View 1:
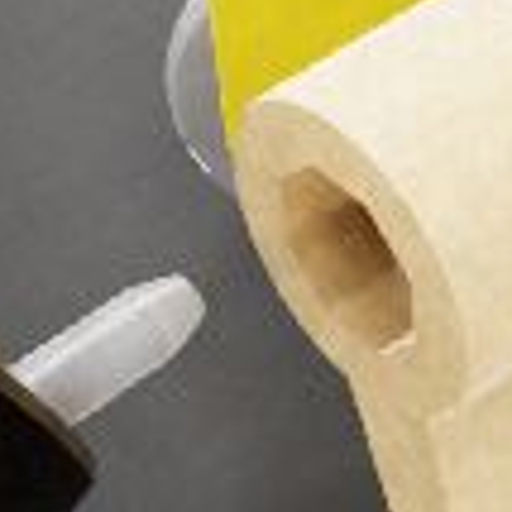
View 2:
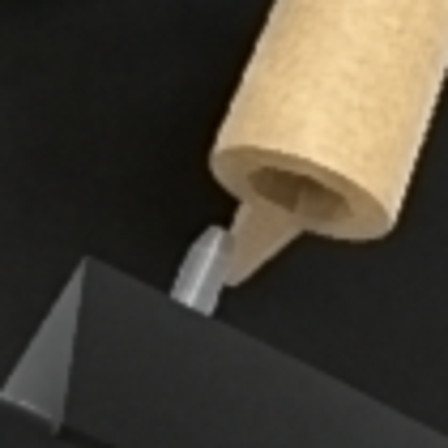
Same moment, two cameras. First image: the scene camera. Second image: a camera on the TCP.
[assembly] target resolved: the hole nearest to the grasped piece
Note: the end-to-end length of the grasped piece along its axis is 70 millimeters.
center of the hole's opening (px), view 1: [345, 260]
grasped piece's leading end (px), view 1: [191, 294]
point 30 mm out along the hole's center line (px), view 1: [13, 469]
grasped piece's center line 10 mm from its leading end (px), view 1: [84, 367]
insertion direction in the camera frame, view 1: [0.77, -0.46, 0.45]
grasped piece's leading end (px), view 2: [223, 231]
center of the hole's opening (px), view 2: [299, 195]
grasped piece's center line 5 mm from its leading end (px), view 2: [208, 263]
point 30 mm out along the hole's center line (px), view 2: [223, 392]
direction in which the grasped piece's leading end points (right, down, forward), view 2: [0.41, -0.91, 0.04]
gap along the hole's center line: 0.90 cm
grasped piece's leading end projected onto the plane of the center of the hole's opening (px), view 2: [246, 174]
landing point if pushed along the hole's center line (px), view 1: [284, 237]
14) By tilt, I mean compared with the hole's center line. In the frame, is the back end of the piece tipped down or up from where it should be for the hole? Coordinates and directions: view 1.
down
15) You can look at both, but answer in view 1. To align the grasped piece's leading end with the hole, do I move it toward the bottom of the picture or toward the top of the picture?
down
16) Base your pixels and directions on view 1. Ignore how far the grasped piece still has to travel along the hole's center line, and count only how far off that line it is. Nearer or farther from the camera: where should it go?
nearer
